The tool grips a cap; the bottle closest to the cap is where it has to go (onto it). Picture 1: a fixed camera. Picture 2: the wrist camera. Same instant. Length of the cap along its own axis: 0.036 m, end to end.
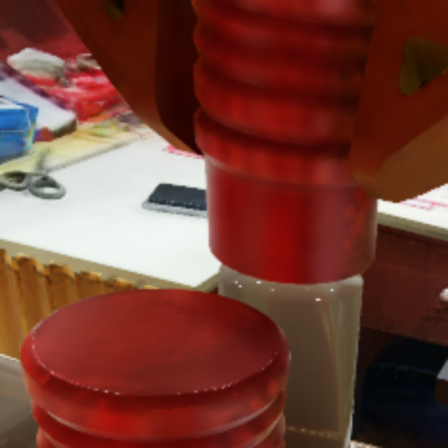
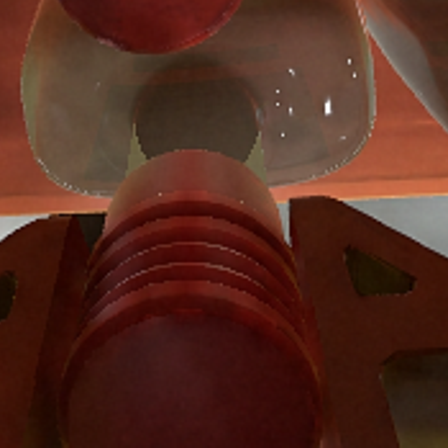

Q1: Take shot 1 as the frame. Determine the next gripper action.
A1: It's lined up and straight, so push it straight on.
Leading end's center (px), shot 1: (294,251)
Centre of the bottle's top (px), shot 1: (292,275)
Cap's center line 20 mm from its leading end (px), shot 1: (296,102)
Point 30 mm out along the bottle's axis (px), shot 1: (300,46)
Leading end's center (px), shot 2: (193,231)
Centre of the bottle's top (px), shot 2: (195,218)
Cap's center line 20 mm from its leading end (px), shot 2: (191,320)
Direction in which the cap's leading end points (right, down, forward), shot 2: [0.05, -0.20, 0.98]
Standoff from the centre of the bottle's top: 4 mm
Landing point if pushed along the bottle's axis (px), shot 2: (193,217)
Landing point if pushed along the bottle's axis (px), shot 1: (293,275)
